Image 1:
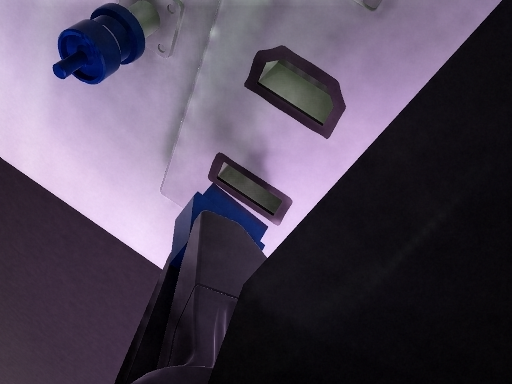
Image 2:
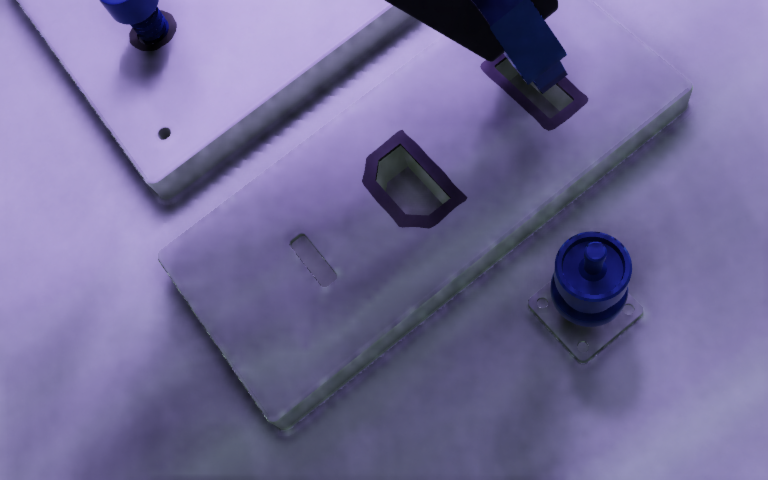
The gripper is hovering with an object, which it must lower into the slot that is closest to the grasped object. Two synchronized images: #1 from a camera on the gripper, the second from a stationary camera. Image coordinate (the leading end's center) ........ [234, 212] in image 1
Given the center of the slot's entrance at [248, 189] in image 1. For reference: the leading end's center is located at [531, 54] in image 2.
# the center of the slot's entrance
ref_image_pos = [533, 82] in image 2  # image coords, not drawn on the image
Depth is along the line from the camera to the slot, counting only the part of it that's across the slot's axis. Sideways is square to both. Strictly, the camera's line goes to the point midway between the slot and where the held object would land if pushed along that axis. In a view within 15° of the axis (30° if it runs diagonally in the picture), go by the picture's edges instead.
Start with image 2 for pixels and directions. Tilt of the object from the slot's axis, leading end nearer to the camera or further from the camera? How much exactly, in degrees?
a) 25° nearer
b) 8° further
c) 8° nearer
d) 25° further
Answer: b
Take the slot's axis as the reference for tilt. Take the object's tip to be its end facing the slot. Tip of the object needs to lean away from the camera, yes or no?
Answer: No
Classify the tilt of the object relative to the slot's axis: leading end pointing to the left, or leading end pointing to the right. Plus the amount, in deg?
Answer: Right, 15°
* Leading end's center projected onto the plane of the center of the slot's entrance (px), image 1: [251, 191]
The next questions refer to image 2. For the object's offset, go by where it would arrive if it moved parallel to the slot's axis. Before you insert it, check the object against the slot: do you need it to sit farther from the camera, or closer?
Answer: Closer
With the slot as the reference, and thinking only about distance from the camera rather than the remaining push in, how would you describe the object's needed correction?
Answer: Closer to the camera
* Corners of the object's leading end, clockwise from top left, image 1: [213, 182], [268, 226], [254, 242], [200, 198]
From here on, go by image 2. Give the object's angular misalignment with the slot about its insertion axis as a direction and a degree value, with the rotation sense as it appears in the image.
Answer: clockwise 9 deg
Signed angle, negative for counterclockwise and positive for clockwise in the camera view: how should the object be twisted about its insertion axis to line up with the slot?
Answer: -9°
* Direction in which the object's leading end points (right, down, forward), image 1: [0.30, -0.43, 0.85]
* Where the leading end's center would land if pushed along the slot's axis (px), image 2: [531, 79]
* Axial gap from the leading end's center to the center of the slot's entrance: 9.5 mm
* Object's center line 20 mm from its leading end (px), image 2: [504, 10]
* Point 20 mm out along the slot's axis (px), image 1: [211, 235]
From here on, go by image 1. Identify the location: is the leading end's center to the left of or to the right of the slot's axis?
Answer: Right
